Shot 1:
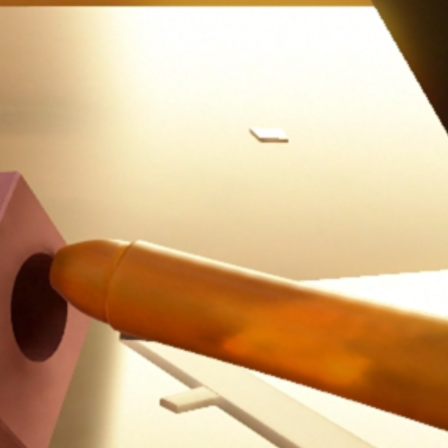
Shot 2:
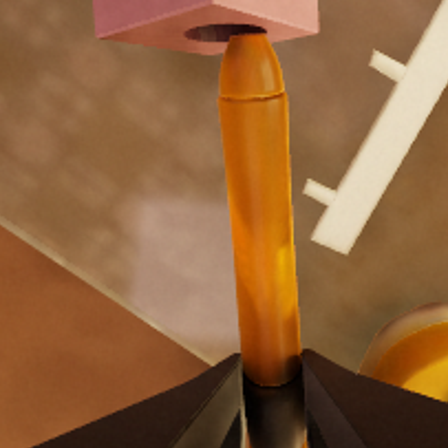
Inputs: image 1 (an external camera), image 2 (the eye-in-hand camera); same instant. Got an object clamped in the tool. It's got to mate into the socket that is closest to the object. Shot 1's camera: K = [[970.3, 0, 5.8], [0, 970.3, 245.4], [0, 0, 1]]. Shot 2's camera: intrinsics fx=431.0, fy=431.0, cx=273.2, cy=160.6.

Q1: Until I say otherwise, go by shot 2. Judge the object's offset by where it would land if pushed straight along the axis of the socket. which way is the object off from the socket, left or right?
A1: right
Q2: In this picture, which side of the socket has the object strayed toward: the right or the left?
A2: It has strayed toward the right.
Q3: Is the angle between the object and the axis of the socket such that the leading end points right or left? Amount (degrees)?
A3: 1° left
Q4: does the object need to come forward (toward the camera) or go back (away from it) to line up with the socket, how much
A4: back, 5 mm
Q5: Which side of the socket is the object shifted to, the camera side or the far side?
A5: The camera side, 5 mm.
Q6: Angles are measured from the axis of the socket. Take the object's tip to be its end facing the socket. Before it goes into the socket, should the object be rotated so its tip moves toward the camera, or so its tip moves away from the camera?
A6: It should be rotated so its tip moves away from the camera.
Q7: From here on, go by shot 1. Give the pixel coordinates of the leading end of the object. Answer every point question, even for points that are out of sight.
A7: [59, 266]
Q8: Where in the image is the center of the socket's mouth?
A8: [40, 307]
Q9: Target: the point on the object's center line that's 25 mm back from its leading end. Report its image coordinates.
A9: [215, 309]
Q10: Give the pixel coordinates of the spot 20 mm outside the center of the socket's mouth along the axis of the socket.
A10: [163, 311]
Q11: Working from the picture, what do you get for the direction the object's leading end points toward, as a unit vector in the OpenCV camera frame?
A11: [-0.85, -0.23, 0.47]
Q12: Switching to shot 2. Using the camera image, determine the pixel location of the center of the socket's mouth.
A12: [225, 33]
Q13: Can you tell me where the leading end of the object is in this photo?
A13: [247, 34]
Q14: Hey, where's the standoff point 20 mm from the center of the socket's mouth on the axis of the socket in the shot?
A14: [231, 134]
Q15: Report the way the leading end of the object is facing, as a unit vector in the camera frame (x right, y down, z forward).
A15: [-0.06, -0.95, -0.32]
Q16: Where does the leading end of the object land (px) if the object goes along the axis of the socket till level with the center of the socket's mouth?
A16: [247, 26]
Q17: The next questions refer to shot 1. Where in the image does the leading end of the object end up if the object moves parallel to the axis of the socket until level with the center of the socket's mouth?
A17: [50, 266]
